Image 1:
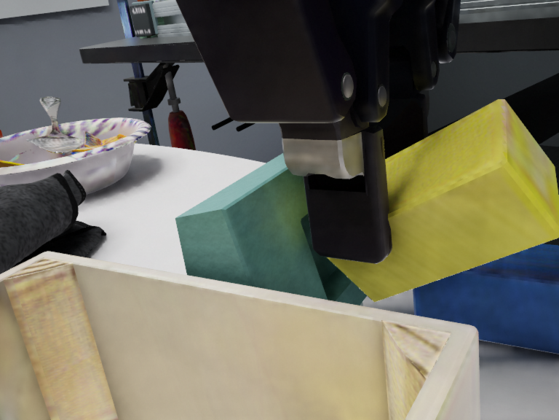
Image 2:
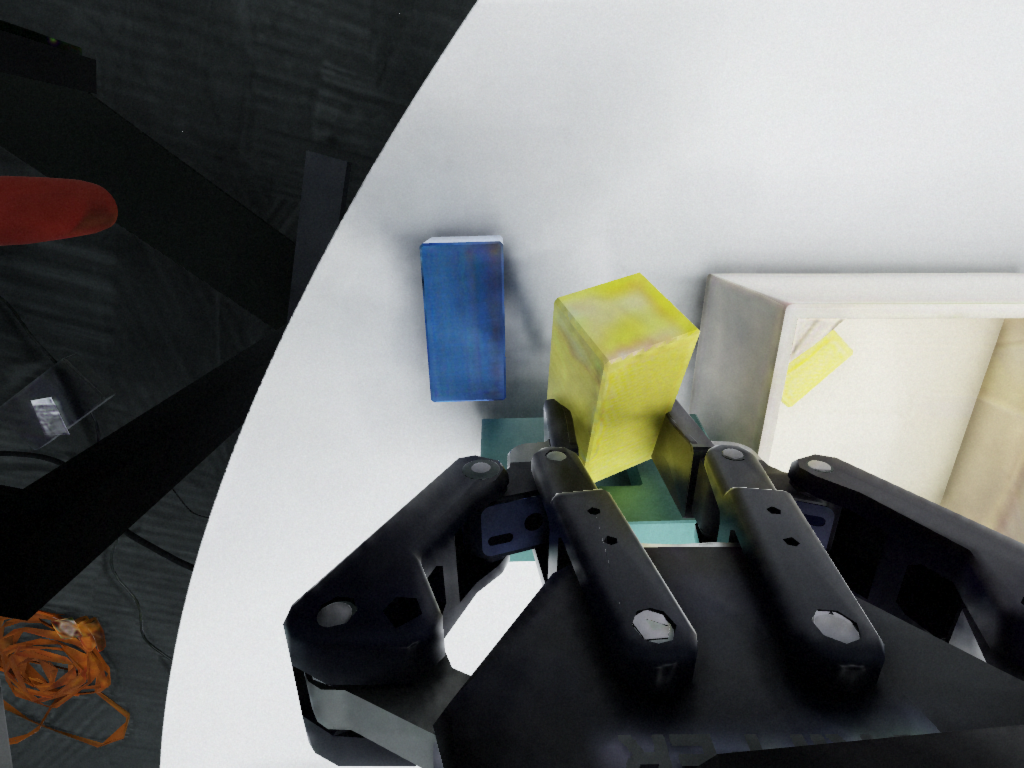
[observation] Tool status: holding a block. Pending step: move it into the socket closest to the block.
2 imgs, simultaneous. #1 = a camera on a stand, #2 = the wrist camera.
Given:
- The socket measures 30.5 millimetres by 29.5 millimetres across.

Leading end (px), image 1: (352,243)
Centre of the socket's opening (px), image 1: (336,243)
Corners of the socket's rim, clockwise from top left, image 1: (299,220), (341,185), (367,263), (330,307)
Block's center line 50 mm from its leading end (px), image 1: (498,178)
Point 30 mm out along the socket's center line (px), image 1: (424,232)
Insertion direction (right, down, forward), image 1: [-0.81, 0.14, 0.57]
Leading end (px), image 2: (597,442)
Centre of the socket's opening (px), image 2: (590,456)
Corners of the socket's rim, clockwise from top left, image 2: (545,431), (624,429), (643,485), (552,487)
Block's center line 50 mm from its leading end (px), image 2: (619,339)
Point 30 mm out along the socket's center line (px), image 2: (597,387)
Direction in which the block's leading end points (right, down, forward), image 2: [0.01, 0.66, 0.75]
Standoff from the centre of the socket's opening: 6.7 mm
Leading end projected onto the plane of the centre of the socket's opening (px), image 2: (596,456)
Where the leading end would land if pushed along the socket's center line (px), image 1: (333,246)
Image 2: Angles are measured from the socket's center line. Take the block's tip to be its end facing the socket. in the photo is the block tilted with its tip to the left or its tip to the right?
left
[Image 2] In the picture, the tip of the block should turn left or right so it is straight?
right
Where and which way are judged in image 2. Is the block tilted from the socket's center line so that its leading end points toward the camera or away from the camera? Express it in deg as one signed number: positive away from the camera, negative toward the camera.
+15
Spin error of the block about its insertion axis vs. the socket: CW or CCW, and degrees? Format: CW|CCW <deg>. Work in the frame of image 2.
CCW 23
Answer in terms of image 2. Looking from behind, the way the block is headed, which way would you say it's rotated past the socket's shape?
Counterclockwise.
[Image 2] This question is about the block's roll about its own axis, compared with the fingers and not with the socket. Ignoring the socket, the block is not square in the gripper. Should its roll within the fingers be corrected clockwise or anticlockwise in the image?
Clockwise
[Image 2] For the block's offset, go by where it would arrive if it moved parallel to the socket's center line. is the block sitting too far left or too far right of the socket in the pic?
too far right
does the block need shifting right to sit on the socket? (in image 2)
no
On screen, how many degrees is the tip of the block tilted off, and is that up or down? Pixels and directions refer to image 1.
14°, down
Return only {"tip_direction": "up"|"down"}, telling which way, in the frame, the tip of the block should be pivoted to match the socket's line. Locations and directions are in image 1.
{"tip_direction": "up"}
